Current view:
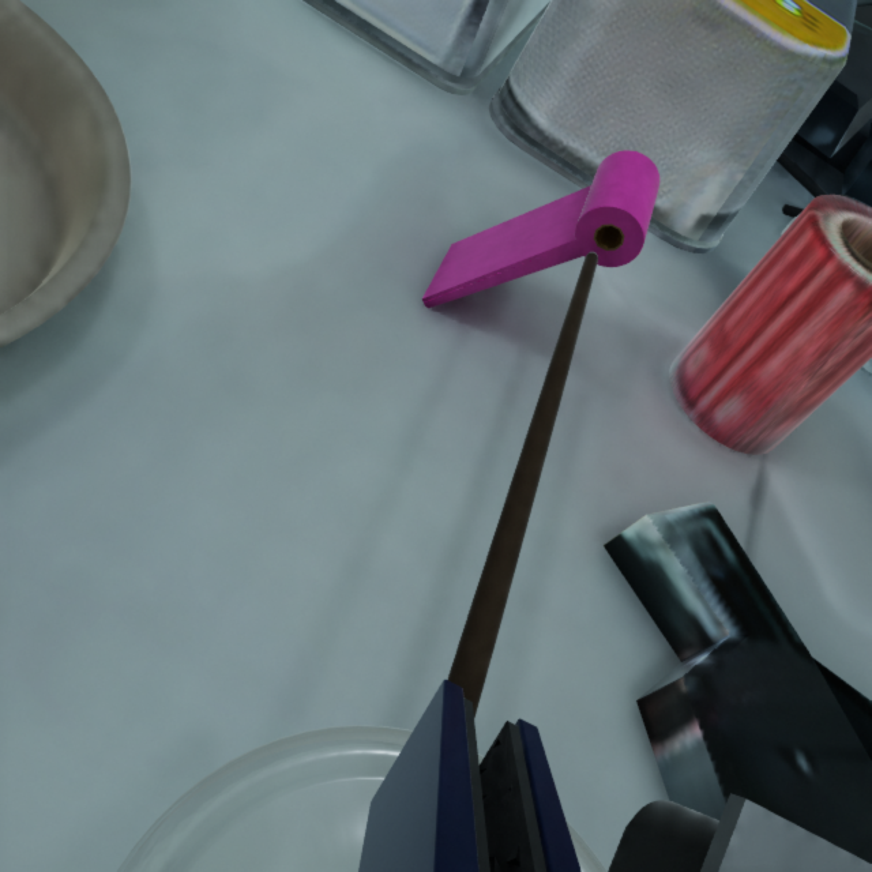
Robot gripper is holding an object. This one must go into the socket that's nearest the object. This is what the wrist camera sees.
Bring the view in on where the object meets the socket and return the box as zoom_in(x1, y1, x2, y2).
zoom_in(530, 190, 670, 330)
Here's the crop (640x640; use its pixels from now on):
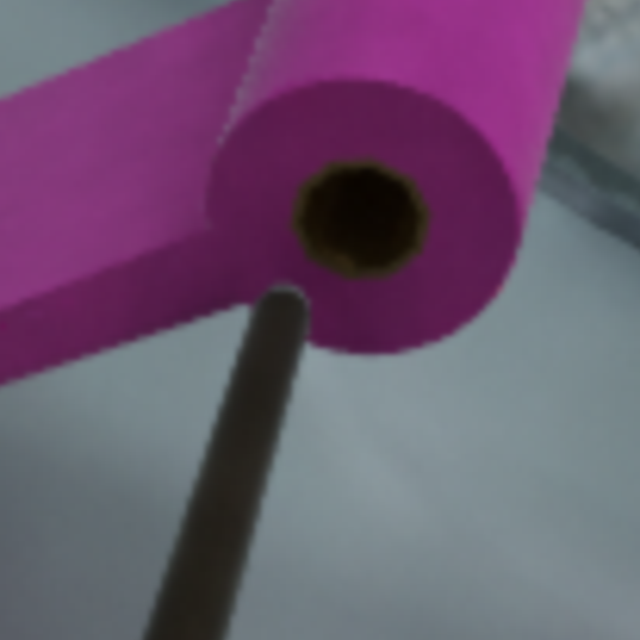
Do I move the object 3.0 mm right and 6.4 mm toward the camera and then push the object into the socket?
Yes. It's already straight, so go ahead.
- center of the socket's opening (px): (360, 219)
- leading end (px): (285, 303)
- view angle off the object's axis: 31 degrees
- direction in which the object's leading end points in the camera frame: [0.26, -0.64, 0.72]
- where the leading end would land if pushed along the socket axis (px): (291, 285)
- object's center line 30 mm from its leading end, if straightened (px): (202, 547)
